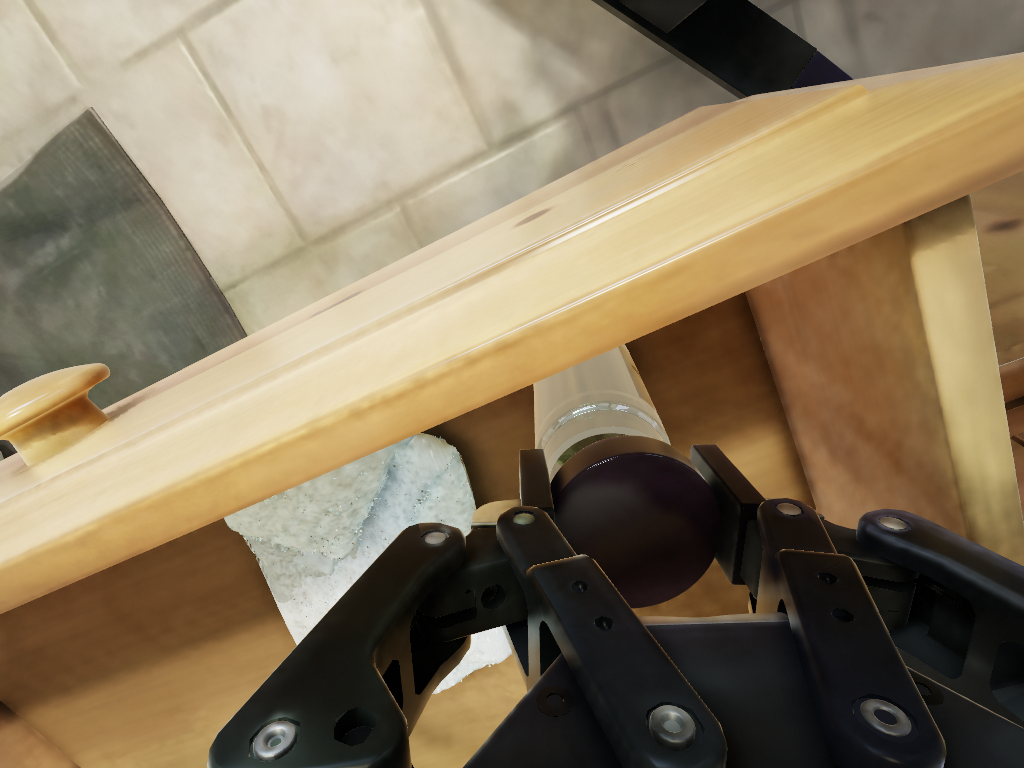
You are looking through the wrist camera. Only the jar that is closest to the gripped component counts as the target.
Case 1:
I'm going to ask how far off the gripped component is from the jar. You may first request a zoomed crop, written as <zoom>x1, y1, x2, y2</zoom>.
<zoom>480, 350, 790, 660</zoom>
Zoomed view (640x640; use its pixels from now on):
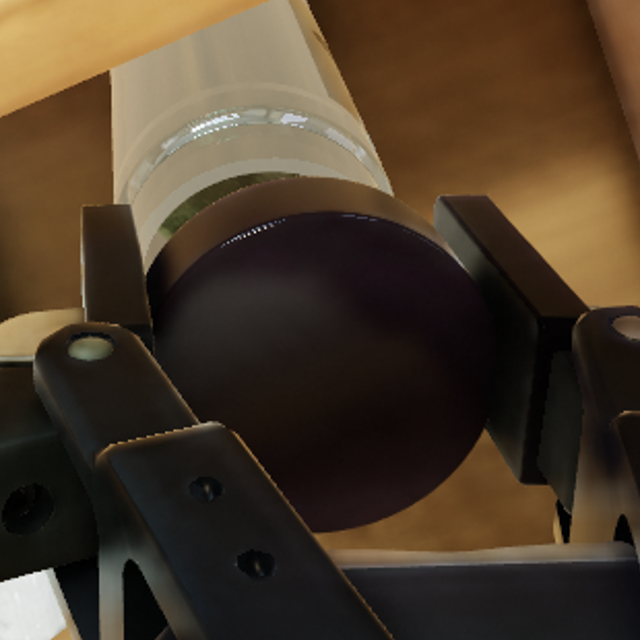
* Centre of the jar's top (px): (265, 281)
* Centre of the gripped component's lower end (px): (299, 333)
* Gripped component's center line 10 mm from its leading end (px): (316, 373)
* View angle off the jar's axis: 34°
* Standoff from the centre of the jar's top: 10.6 mm
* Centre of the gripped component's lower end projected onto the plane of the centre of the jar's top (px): (288, 286)
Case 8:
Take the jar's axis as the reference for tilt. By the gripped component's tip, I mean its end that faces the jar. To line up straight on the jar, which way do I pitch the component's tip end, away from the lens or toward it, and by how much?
Toward the lens, 7°
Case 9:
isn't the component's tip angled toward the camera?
no
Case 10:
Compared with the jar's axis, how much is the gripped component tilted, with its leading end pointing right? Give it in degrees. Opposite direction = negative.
-4
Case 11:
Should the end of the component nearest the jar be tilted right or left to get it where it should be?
right
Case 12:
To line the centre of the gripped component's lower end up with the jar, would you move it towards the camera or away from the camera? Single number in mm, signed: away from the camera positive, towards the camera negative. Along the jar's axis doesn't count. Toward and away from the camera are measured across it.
-1.6
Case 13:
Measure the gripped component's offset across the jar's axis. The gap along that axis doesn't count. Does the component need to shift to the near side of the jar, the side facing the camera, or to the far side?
near
